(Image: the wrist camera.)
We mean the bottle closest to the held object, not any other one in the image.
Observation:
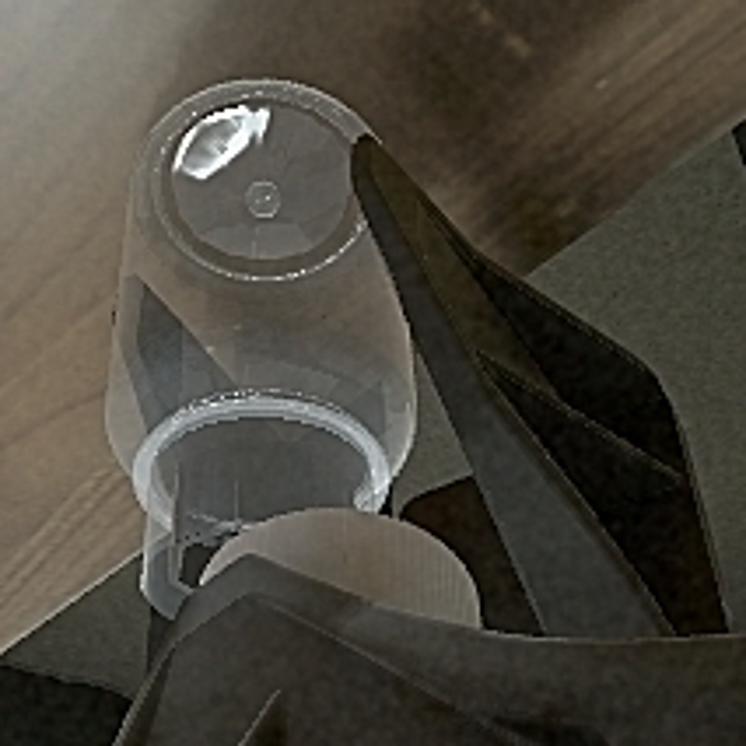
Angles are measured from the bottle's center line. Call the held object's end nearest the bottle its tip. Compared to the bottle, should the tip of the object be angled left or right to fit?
Left.
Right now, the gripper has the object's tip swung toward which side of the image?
Right
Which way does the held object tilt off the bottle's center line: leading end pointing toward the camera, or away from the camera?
away
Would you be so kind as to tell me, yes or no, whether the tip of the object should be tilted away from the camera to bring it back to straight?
No
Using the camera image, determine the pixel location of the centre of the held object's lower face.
x=336, y=615
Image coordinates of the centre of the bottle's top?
x=261, y=571
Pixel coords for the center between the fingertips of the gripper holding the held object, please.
x=334, y=654
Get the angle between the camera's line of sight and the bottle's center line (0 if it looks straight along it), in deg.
60
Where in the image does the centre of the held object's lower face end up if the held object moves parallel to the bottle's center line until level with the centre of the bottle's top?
x=334, y=569
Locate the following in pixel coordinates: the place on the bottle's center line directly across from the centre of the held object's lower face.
x=260, y=618
